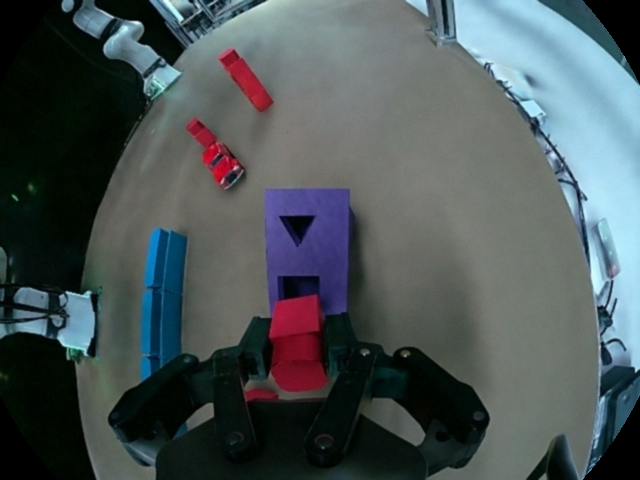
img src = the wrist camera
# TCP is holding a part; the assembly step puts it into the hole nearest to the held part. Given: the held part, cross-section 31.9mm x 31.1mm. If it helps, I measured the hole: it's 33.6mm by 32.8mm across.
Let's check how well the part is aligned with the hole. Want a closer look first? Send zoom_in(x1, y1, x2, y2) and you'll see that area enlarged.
zoom_in(230, 250, 380, 400)
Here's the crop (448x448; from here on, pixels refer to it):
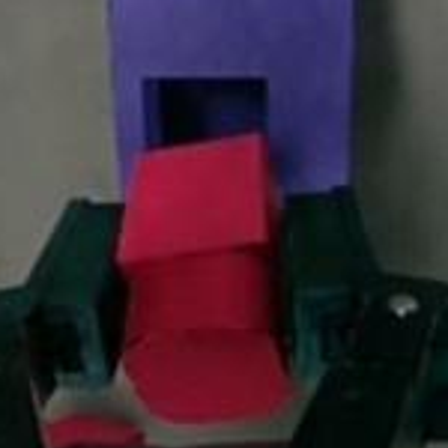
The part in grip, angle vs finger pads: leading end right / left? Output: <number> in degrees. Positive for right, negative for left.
0
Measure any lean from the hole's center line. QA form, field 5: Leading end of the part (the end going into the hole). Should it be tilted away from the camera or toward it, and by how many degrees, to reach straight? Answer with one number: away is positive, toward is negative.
11°
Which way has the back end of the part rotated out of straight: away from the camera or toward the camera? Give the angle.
Away from the camera, 11°
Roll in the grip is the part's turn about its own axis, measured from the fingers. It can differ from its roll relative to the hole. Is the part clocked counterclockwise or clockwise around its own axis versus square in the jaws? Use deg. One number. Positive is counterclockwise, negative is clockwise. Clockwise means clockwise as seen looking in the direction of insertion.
+8
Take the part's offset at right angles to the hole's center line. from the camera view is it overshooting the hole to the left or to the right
to the right
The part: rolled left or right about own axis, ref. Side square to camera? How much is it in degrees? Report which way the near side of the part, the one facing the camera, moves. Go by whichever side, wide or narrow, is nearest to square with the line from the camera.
15° left
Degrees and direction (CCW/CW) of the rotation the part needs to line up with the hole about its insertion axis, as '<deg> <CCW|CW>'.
12 CW
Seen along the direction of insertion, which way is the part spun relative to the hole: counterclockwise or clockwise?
It's spun counterclockwise.
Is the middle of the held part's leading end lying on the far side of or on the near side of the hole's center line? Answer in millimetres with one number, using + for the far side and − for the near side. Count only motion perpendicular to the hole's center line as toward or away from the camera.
+8.8
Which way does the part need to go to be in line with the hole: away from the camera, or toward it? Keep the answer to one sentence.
It needs to go toward the camera.
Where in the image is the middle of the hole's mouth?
[206, 138]
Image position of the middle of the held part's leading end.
[213, 194]
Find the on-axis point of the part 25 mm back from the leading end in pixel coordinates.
[210, 262]
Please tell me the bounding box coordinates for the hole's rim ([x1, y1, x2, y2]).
[141, 77, 268, 194]
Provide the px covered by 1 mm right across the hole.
3.8
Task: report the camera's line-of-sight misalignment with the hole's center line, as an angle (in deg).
22
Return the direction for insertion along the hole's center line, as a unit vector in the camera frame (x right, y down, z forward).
[-0.03, -0.16, 0.99]
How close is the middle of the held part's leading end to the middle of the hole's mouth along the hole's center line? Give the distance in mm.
14.8 mm
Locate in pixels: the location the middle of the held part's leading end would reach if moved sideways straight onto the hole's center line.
[203, 161]
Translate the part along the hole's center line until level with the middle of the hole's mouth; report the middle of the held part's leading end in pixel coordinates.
[215, 169]
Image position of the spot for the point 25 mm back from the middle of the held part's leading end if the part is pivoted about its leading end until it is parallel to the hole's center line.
[208, 244]
